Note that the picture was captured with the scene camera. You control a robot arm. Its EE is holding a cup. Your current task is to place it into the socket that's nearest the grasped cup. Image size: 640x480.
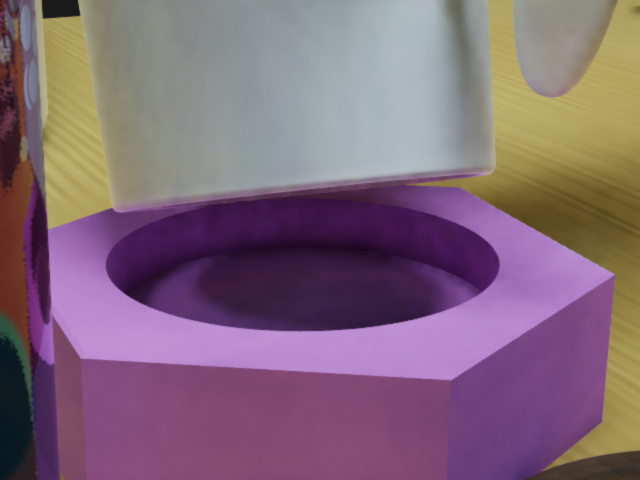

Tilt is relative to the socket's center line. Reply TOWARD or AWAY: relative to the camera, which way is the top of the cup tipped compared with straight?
AWAY
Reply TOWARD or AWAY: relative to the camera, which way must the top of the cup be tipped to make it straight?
TOWARD
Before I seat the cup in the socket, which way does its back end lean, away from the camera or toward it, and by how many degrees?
Away from the camera, by 18 degrees.
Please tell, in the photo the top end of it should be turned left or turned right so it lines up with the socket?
right
